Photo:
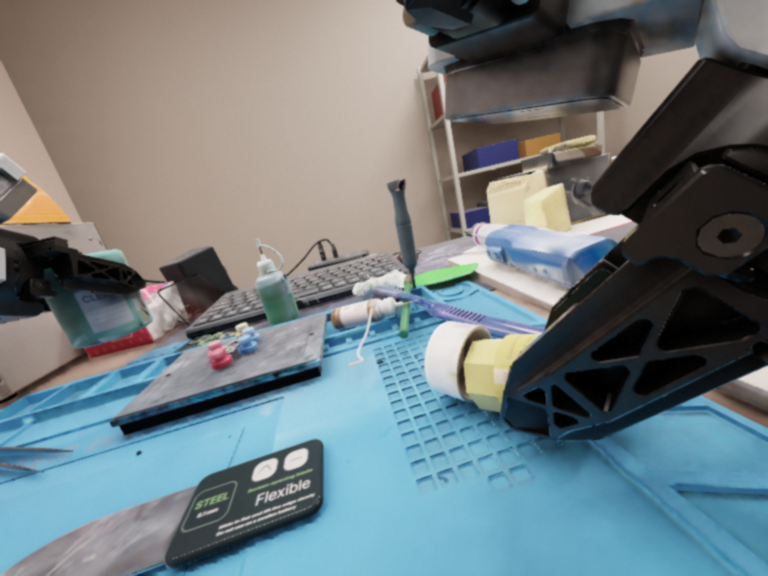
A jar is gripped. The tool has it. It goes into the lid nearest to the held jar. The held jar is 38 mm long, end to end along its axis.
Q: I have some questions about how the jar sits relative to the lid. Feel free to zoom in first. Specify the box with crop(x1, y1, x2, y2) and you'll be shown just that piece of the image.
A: crop(410, 310, 550, 450)
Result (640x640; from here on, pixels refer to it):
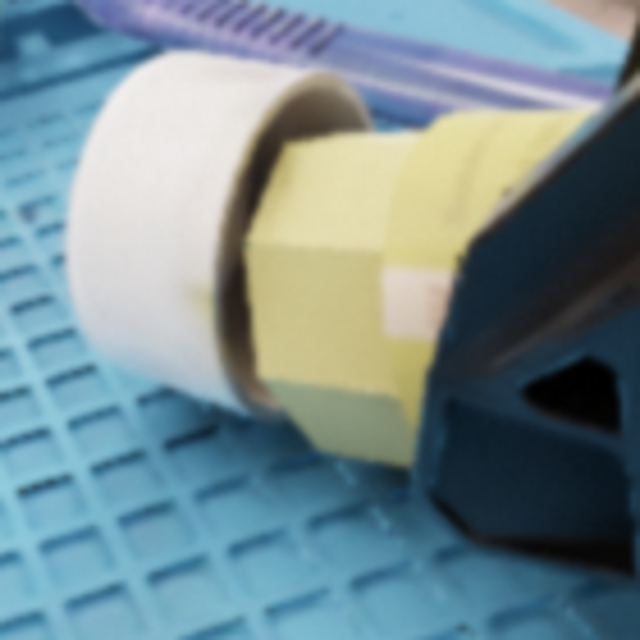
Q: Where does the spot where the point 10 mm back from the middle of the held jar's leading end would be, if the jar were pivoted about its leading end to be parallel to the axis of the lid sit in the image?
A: (436, 312)
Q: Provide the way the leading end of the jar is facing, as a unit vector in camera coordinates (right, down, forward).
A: [-0.65, 0.14, 0.75]
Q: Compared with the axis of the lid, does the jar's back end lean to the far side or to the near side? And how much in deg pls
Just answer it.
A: near side, 7°
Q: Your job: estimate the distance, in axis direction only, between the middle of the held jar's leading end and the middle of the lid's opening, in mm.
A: 3.5 mm
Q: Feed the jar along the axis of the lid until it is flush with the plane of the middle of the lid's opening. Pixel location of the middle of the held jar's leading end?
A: (301, 276)
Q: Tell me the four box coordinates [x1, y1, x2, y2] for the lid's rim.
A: [221, 86, 378, 408]
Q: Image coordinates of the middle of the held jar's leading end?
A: (334, 284)
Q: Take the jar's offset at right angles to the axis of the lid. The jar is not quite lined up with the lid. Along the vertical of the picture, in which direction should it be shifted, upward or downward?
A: Upward
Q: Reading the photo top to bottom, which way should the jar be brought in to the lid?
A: Toward the top
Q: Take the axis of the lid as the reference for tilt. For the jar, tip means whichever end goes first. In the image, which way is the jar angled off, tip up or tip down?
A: Tip down
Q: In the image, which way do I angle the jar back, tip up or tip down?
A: Tip up
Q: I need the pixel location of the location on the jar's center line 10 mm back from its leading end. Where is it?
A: (432, 292)
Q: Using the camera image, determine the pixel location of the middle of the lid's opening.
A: (305, 245)
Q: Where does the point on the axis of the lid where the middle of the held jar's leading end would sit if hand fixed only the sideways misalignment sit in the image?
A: (338, 253)
